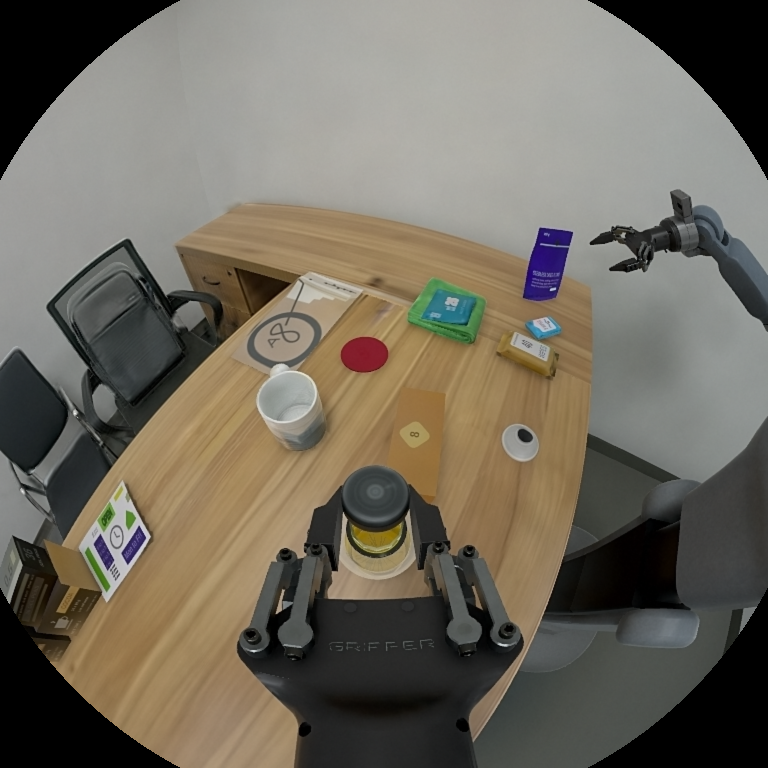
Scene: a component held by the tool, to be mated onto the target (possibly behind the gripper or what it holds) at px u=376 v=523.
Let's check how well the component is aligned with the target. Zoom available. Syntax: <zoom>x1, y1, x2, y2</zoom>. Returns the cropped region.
<zoom>310, 440, 450, 580</zoom>
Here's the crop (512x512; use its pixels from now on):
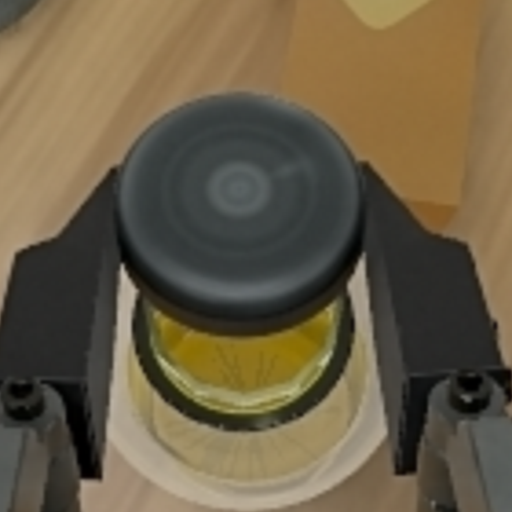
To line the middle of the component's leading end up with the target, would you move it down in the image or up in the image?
down
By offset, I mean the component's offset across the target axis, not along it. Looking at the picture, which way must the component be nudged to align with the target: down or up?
Down
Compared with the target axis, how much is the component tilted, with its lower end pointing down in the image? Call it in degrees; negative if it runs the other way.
11
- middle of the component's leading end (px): [240, 225]
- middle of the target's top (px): [243, 305]
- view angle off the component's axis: 26°
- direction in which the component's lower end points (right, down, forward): [-0.01, 0.75, 0.66]
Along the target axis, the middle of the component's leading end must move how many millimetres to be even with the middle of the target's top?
Can't tell exactly from nearly end-on: about 11 to 32 mm. A look from the side would settle it.
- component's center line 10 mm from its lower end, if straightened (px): [239, 210]
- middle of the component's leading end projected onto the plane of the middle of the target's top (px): [241, 251]
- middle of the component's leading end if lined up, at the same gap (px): [242, 285]
